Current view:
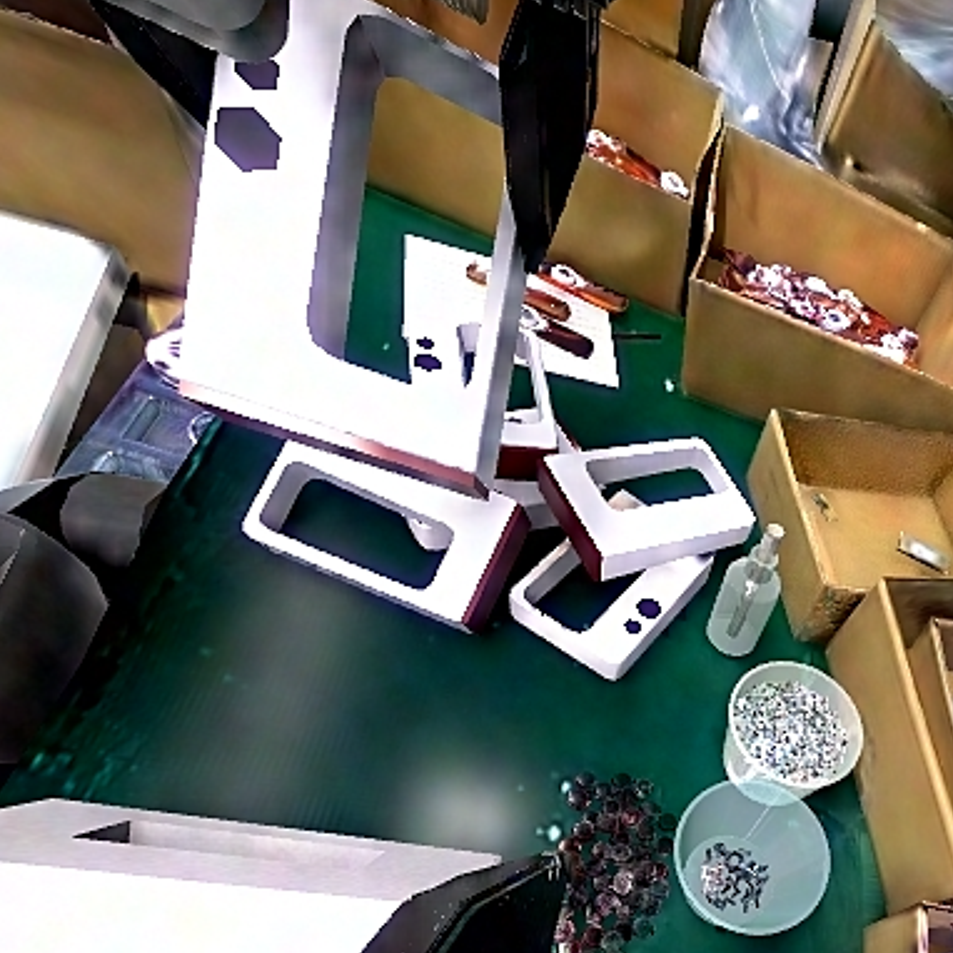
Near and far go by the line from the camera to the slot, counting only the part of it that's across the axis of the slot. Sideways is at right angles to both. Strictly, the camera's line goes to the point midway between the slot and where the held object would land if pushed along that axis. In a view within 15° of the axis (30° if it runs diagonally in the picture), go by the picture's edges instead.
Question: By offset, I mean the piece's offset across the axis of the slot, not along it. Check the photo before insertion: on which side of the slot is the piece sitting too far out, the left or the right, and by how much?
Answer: The right, 11.8 mm

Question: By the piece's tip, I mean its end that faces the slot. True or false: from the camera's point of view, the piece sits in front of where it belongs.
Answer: True

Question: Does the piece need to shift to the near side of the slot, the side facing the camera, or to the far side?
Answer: far

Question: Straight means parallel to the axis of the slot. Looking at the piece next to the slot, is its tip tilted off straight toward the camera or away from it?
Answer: Its tip is tilted off away from the camera.

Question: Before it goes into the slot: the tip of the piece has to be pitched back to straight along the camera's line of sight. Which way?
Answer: Toward the lens

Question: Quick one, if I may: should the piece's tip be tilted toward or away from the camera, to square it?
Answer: Toward
